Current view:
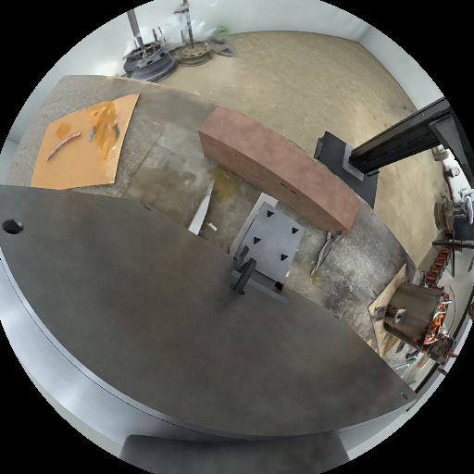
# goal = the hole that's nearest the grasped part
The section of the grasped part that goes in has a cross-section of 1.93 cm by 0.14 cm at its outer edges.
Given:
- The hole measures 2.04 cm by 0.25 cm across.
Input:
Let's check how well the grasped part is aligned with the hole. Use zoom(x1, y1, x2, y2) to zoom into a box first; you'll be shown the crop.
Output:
zoom(230, 140, 330, 240)
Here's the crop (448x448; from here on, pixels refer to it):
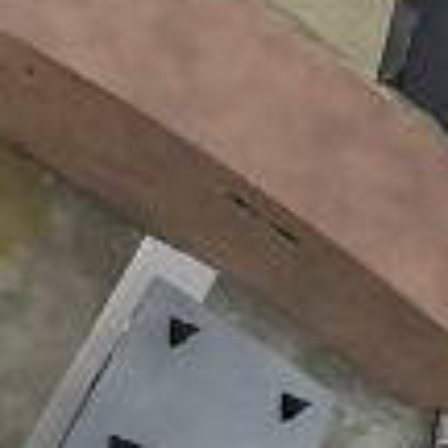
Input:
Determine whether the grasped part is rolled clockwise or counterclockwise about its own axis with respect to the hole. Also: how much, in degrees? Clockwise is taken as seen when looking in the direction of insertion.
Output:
Counterclockwise, 17°
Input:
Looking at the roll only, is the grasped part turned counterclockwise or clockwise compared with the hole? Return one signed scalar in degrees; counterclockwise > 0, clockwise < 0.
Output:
17
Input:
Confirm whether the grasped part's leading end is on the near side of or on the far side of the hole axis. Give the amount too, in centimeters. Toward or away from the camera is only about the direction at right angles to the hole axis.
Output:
Hard to tell from this view: probably between 0.40 cm to the near side and 0.70 cm to the far side. A closer look or another angle would help.
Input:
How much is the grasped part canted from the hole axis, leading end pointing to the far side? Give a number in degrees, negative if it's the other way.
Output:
-2
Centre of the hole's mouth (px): (263, 218)
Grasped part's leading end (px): (183, 253)
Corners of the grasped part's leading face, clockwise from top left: (148, 233), (218, 271), (218, 273), (148, 235)
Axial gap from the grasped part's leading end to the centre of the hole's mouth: 1.67 cm
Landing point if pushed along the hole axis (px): (218, 195)
